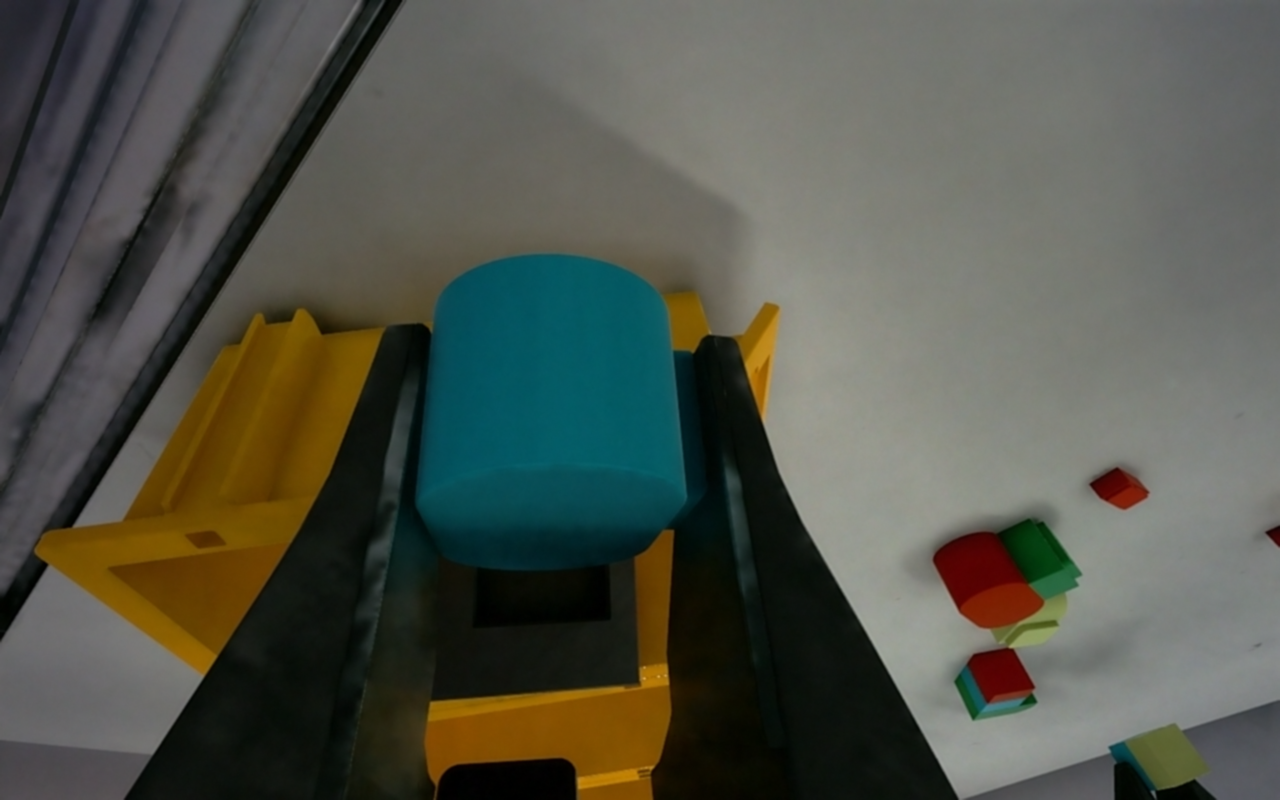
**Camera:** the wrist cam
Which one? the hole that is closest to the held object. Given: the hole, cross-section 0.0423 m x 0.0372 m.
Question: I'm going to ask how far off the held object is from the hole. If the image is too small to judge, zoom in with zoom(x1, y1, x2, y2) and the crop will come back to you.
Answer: zoom(290, 270, 730, 710)
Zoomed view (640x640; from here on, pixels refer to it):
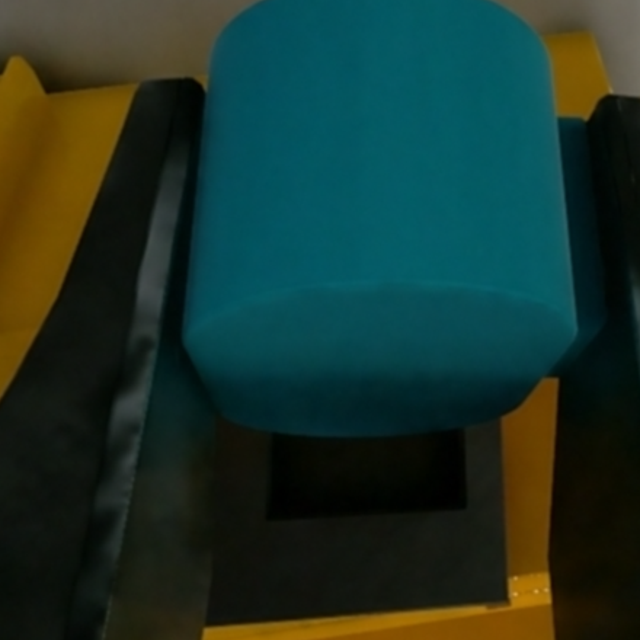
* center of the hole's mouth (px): x=367, y=425
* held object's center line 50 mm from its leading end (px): x=387, y=185
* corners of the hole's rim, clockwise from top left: x=269, y=341, x=461, y=336, x=467, y=509, x=265, y=521
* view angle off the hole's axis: 1°
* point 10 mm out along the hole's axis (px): x=368, y=424
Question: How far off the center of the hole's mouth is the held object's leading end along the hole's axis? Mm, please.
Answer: Unclear from nearly end-on: about 63 to 84 mm. A side view would settle it.
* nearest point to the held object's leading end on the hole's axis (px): x=375, y=420
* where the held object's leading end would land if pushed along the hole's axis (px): x=364, y=363
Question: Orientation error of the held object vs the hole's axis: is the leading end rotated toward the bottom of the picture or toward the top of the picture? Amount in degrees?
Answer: down, 11°
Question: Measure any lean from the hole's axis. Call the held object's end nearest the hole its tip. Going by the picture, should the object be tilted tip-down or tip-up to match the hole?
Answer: tip-up
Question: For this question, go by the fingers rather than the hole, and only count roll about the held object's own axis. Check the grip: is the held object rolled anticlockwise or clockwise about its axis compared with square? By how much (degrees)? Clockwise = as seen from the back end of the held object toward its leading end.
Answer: anticlockwise, 1°
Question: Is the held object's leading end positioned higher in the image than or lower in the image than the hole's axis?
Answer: higher
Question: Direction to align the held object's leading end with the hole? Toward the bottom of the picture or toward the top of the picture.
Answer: down
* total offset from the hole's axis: 13.2 mm
